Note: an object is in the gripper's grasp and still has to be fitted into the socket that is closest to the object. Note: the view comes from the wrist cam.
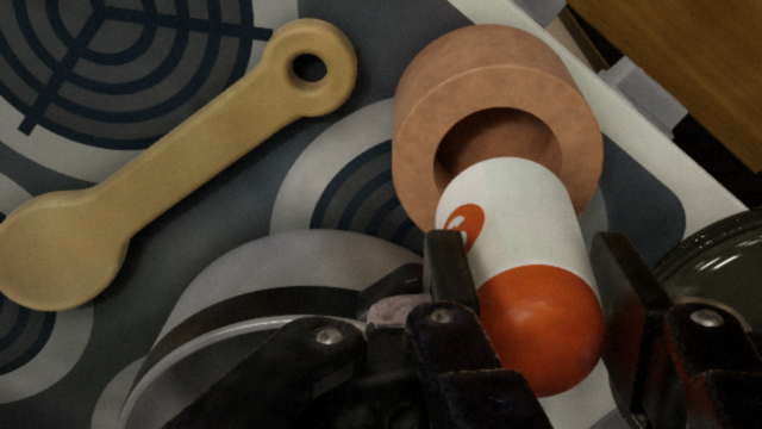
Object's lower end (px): [502, 215]
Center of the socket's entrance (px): [497, 167]
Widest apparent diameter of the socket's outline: 130 px
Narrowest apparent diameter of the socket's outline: 114 px
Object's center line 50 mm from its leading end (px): [534, 336]
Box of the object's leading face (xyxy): [435, 154, 568, 270]
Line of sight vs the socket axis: 27 degrees
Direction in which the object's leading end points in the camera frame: [0.01, -0.48, 0.88]
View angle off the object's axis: 30 degrees
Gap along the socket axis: 20 mm
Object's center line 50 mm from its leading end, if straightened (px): [532, 339]
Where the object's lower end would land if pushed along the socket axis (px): [493, 180]
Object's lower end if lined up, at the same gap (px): [506, 201]
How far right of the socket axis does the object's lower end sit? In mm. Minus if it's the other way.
-2
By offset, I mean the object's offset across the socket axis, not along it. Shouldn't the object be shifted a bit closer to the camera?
Yes
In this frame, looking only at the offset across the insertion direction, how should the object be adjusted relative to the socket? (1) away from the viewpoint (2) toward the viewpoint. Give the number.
2
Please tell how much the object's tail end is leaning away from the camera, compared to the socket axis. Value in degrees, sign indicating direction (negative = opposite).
-1
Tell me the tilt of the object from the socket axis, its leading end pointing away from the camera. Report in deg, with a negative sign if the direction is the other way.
1
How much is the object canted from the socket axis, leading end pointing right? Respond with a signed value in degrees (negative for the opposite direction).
-1
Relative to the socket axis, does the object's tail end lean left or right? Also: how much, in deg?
Right, 1 degree
